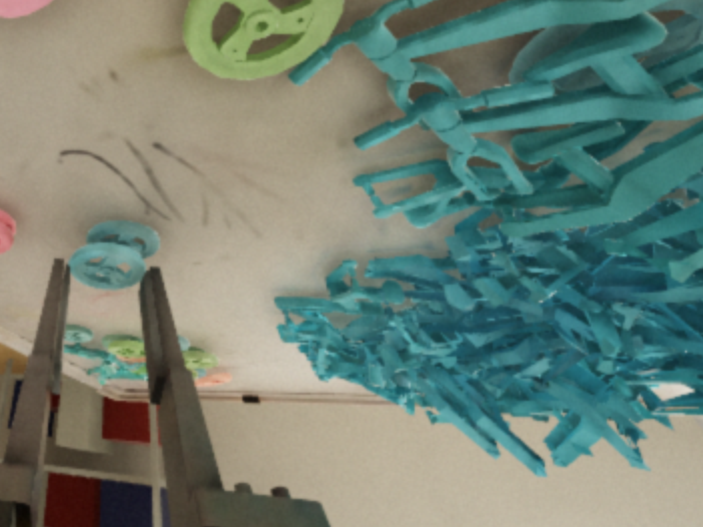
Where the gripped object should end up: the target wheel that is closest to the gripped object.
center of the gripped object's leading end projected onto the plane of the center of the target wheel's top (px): (107, 246)
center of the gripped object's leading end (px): (107, 261)
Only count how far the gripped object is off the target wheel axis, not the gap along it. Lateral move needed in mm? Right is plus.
6.1 mm
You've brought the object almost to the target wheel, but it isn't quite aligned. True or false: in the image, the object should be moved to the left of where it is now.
False
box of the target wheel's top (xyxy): [86, 229, 159, 263]
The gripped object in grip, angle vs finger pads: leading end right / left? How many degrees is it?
Hard to tell from this view: probably between 22 deg left and 16 deg right. A closer look or another angle would help.
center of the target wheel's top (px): (122, 247)
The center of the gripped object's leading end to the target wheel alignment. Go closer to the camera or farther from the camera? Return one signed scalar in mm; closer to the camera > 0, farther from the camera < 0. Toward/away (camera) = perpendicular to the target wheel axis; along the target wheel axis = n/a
0.2
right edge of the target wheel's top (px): (159, 249)
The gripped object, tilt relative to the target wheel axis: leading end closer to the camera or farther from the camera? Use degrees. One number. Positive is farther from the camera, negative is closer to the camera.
7
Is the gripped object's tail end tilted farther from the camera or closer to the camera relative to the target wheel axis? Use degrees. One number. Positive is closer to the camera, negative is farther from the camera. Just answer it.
7
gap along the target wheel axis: 6.3 mm
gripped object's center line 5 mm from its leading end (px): (106, 273)
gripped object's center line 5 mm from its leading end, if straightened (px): (106, 274)
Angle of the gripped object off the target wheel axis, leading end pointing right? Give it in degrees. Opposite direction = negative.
-1
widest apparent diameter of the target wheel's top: 73 px
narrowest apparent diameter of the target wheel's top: 33 px
